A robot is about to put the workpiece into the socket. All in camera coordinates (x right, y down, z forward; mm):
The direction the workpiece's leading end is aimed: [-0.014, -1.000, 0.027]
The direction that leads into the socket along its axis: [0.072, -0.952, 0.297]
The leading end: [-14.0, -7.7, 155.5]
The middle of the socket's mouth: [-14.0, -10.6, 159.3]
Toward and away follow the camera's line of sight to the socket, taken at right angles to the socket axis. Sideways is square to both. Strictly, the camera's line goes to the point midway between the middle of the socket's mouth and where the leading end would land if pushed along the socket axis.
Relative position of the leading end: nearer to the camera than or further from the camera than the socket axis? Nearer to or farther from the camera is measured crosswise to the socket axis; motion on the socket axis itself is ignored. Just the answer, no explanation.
nearer
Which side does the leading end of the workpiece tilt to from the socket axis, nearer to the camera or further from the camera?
nearer
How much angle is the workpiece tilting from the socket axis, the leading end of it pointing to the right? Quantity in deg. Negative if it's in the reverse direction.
-6.6
